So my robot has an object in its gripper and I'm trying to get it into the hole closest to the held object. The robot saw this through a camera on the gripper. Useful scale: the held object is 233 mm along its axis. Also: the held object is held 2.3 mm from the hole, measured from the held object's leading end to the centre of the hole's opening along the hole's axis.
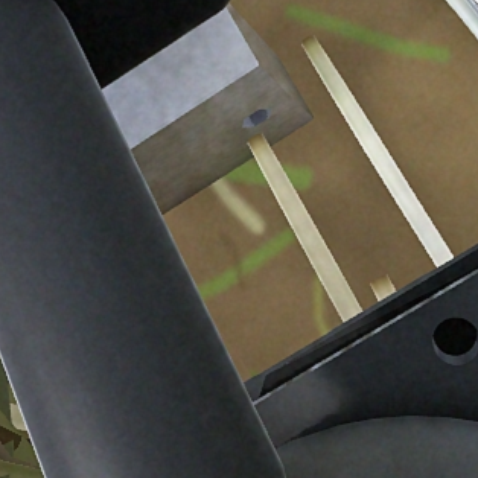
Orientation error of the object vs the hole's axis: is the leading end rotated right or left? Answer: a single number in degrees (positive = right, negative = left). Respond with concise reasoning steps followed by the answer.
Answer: Leading end at (254, 138)
30 mm back along its center line: (318, 248)
If it were straight, that would be at (316, 249)
The difference has a component of 1.4 px right
At about 4.49 px/mm, that's 1.4 / 4.49 = 0.3 mm
Its tail end leans asin(0.3 / 30) = 1° that way, so its leading end points left
Answer: -1
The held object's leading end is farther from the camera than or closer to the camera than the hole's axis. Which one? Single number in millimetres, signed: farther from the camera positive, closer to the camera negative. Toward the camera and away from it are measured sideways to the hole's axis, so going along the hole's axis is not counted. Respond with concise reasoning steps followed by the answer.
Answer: Leading end at (254, 138), hole at (257, 118)
Gap along the axis ≈ 2.3 mm
Pushed straight in, it lands at (250, 129)
Its miss has a component of 6.9 px farther from the camera
Scale that way ≈ 1.56 px/mm
Offset = 6.9 / 1.56 = 4.4 mm
Answer: +4.4
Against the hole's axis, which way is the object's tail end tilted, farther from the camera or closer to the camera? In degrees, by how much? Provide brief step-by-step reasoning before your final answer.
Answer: Leading end at (254, 138)
30 mm back along its center line: (318, 248)
If it were straight, that would be at (316, 249)
The difference has a component of 0.3 px farther from the camera
At about 0.83 px/mm, that's 0.3 / 0.83 = 0.4 mm
Its tail end leans asin(0.4 / 30) = 1° that way, so its leading end points closer to the camera
Answer: Farther, 1°
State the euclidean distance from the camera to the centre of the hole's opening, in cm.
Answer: 17.7 cm
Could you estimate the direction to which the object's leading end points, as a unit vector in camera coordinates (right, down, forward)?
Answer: [-0.49, -0.84, 0.24]
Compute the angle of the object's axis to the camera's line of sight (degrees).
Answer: 71°
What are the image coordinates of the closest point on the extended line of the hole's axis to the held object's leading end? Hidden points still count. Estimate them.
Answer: (261, 126)
